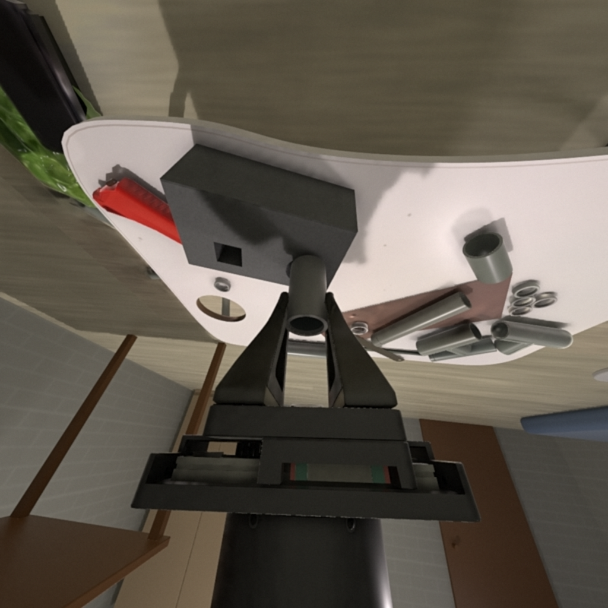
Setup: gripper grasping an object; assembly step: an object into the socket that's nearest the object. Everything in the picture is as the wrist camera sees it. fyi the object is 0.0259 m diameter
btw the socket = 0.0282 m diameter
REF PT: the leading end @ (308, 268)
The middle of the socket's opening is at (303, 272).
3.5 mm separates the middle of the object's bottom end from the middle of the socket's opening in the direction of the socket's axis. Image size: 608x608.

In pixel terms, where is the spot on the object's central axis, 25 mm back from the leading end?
(307, 294)
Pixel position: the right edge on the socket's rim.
(320, 274)
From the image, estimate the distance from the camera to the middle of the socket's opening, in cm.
16.5 cm
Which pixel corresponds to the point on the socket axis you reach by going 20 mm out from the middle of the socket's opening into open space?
(300, 292)
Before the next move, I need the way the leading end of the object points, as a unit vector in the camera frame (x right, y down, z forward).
[0.03, -0.80, 0.60]
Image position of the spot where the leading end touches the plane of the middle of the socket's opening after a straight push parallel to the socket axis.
(308, 265)
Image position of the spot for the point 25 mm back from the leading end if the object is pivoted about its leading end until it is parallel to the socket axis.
(305, 295)
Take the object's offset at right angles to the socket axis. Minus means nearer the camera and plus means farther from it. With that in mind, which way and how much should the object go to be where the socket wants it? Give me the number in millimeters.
+8.5 mm
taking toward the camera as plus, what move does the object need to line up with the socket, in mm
-8.5 mm
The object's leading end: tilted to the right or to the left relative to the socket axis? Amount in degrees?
3° left
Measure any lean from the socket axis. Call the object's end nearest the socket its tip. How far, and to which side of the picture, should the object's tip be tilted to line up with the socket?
3° to the right
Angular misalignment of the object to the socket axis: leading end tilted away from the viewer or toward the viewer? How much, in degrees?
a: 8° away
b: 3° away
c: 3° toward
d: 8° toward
b
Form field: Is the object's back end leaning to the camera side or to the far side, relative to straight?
The back end leans 3° to the camera side.
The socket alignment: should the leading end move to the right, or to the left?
left
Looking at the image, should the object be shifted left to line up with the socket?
Yes
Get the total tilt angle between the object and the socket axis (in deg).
4
